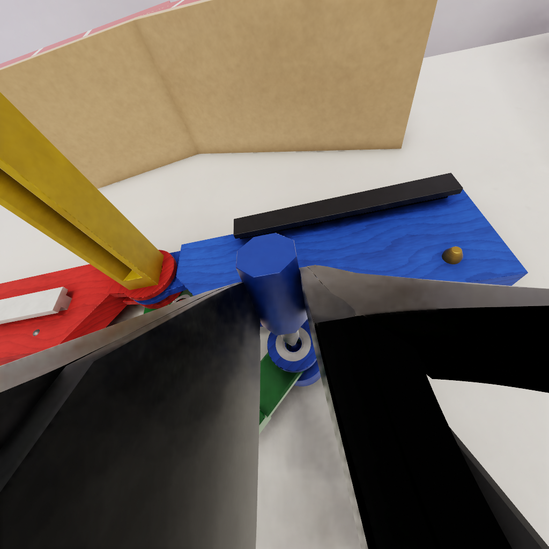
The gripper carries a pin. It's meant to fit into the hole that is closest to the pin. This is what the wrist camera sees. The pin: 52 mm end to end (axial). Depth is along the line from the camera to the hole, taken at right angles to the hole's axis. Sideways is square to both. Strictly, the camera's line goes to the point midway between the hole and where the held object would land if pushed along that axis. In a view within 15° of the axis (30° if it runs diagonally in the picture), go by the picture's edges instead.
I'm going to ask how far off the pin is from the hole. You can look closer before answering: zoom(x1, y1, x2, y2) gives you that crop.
zoom(250, 300, 350, 400)
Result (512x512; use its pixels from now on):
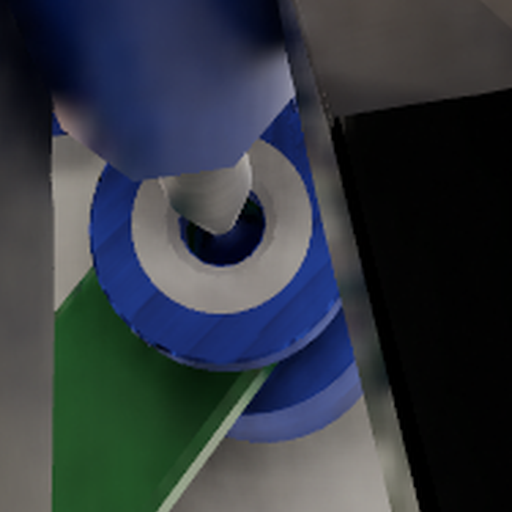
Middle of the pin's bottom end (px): (219, 221)
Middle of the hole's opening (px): (220, 219)
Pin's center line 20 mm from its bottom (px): (180, 92)
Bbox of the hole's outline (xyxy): [172, 171, 269, 269]
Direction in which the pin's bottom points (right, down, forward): [0.19, 0.66, 0.72]
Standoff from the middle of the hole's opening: 6.8 mm
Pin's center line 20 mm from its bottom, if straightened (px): (179, 138)
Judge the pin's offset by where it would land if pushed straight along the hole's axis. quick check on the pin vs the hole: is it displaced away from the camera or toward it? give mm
toward the camera, 2.3 mm
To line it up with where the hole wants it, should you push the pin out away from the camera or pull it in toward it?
Push out
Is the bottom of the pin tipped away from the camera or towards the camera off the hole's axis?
Towards
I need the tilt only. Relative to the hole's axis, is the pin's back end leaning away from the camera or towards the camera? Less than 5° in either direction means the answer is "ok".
Away
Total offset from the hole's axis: 2.3 mm
